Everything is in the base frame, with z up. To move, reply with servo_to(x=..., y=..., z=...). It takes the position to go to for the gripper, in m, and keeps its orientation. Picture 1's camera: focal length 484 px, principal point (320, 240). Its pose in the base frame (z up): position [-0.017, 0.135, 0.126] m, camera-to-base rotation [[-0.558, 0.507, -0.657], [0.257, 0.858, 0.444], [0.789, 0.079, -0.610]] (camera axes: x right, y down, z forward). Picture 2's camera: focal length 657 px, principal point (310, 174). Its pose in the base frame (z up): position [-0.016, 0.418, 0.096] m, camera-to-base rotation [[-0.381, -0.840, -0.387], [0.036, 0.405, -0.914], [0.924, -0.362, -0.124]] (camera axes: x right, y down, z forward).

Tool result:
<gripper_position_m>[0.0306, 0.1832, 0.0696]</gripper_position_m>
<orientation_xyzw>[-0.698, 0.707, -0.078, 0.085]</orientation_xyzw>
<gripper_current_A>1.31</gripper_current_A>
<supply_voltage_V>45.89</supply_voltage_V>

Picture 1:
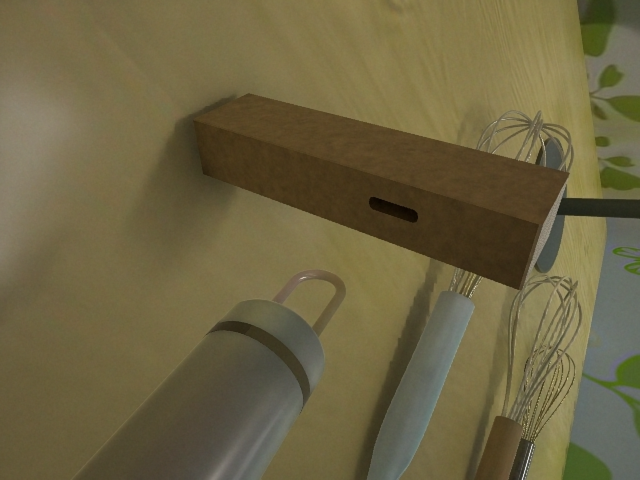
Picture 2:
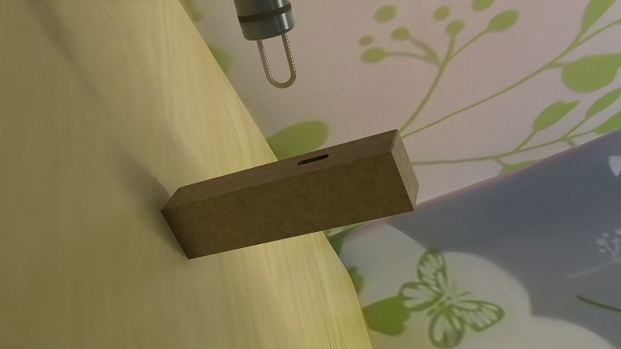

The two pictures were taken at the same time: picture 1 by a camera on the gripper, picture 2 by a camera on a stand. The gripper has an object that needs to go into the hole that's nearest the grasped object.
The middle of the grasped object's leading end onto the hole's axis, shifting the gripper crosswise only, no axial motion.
servo_to(x=0.0306, y=0.1845, z=0.0685)
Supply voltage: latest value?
45.89 V
